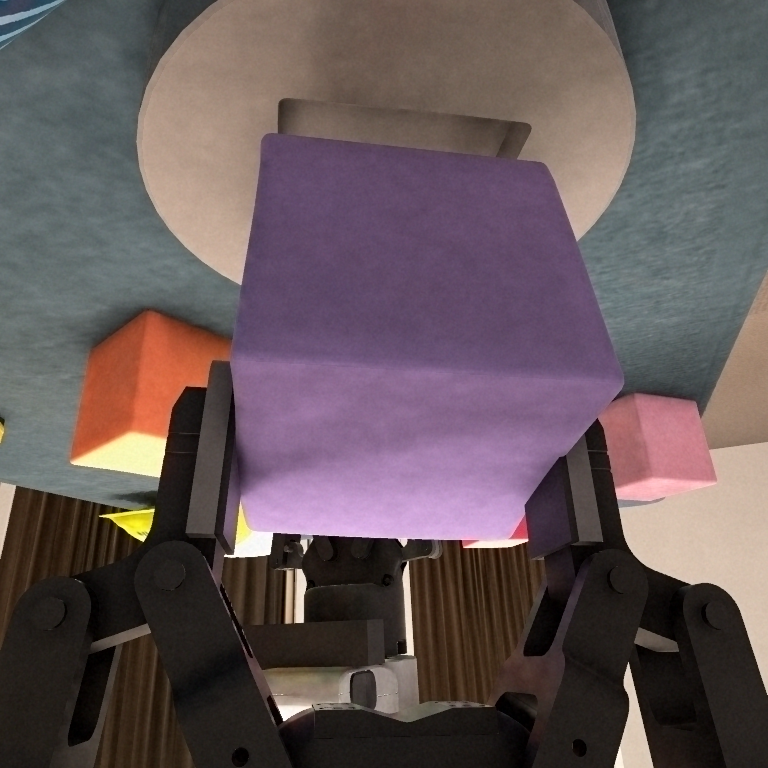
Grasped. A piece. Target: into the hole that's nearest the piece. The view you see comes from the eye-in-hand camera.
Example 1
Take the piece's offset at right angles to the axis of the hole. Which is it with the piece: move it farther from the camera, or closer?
Move it farther from the camera, 13.2 mm.

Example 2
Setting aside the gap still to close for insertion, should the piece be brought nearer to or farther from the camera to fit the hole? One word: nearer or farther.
farther

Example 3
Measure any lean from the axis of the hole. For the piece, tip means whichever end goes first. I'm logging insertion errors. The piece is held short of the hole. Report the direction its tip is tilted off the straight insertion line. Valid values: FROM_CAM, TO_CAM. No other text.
FROM_CAM

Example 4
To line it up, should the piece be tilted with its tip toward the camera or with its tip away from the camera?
Tilt it 14° with its tip toward the camera.

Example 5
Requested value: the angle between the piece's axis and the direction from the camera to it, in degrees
40

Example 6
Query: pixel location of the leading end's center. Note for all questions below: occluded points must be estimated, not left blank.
(389, 256)

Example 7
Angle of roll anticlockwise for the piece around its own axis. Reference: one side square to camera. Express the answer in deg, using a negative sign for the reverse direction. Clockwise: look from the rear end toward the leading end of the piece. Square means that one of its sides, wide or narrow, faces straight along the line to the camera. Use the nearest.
-11

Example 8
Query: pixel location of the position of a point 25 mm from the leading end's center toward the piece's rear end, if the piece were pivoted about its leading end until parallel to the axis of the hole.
(393, 333)

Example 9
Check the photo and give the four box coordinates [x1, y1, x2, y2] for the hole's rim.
[276, 94, 535, 268]

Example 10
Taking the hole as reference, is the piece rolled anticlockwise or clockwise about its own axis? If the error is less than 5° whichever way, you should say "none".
none

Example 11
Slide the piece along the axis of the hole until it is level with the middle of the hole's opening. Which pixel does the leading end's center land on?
(384, 170)

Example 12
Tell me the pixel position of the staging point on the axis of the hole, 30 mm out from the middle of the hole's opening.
(392, 276)

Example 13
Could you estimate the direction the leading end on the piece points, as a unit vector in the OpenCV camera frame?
[-0.03, -0.80, 0.60]

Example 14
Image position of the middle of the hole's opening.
(387, 199)
